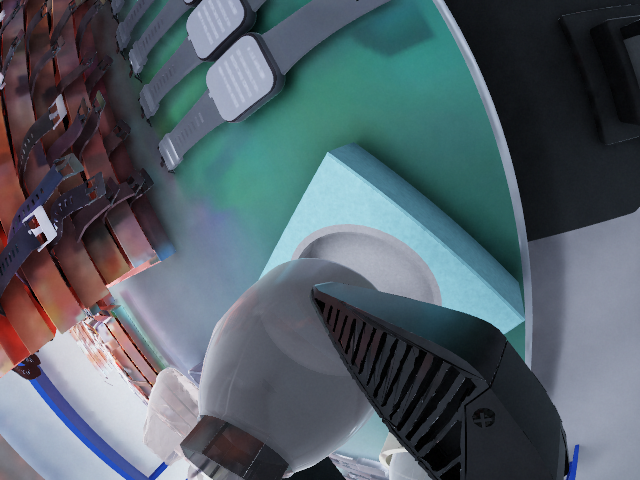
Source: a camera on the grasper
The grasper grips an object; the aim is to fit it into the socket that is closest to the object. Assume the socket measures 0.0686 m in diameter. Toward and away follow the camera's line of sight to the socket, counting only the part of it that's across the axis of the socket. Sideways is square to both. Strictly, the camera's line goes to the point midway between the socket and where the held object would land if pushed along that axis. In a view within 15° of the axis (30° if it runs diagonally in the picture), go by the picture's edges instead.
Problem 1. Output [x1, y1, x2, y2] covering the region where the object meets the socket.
[190, 120, 550, 480]
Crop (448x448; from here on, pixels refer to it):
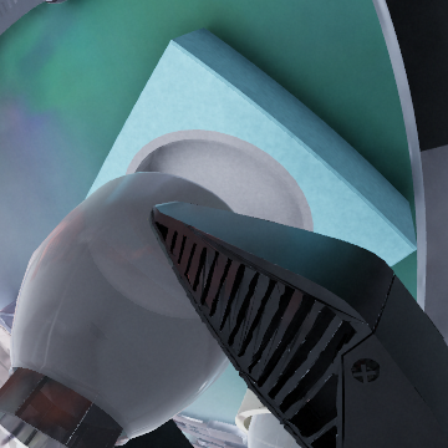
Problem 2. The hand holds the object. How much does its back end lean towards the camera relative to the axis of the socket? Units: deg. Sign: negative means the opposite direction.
10
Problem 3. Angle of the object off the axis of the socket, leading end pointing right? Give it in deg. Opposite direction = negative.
-3
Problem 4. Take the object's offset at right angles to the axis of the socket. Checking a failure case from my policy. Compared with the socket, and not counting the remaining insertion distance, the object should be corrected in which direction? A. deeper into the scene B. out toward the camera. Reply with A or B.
B
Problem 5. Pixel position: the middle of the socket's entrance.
(210, 224)
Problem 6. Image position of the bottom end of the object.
(165, 253)
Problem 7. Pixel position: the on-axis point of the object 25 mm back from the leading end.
(137, 298)
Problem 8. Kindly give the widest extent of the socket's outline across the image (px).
183
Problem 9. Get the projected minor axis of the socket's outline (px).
137
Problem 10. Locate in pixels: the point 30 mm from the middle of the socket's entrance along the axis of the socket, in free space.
(175, 281)
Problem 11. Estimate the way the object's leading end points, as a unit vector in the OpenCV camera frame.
[0.35, -0.33, 0.88]
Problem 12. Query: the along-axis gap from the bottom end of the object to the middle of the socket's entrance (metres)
0.0141
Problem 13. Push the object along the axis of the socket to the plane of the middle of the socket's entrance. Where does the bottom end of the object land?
(181, 230)
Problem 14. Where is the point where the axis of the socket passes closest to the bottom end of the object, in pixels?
(195, 249)
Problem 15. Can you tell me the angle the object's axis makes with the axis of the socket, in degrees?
10
